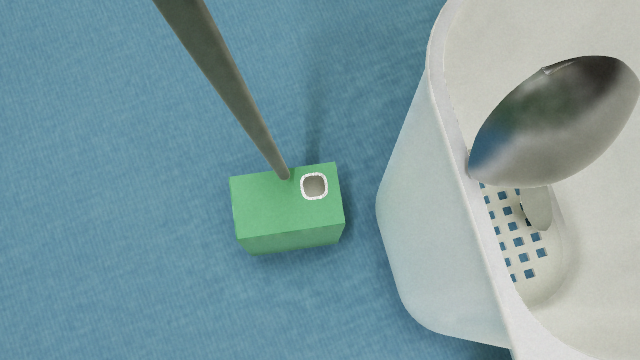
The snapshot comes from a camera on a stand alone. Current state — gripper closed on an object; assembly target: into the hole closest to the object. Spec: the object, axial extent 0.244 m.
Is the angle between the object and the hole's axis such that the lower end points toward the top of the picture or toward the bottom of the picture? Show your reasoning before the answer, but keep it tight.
Lower end at [284, 175]
50 mm back along its center line: [245, 109]
If it were straight, that would be at [275, 122]
The difference has a component of 12.9 px toward the top of the picture
At about 4.69 px/mm, that's 12.9 / 4.69 = 2.8 mm
Its tail end leans asin(2.8 / 50) = 3° that way, so its lower end points toward the bottom of the picture
Final answer: down
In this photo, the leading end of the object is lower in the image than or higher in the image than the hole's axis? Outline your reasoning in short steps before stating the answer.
Lower end at [284, 175], hole at [314, 186]
Gap along the axis ≈ 4.8 mm
Pushed straight in, it lands at [285, 179]
Its miss has a component of 6.9 px toward the top of the picture
Scale that way ≈ 3.38 px/mm
Offset = 6.9 / 3.38 = 2.0 mm
Final answer: higher
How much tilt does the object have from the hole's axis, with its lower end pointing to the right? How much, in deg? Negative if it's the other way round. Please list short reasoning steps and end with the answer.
Lower end at [284, 175]
50 mm back along its center line: [245, 109]
If it were straight, that would be at [275, 122]
The difference has a component of 30.9 px to the left
At about 4.91 px/mm, that's 30.9 / 4.91 = 6.3 mm
Its tail end leans asin(6.3 / 50) = 7° that way, so its lower end points to the right
Final answer: 7
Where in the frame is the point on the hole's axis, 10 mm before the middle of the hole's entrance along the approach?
[314, 178]
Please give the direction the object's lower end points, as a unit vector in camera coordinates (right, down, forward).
[0.11, 0.26, 0.96]
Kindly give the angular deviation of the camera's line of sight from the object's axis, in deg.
18
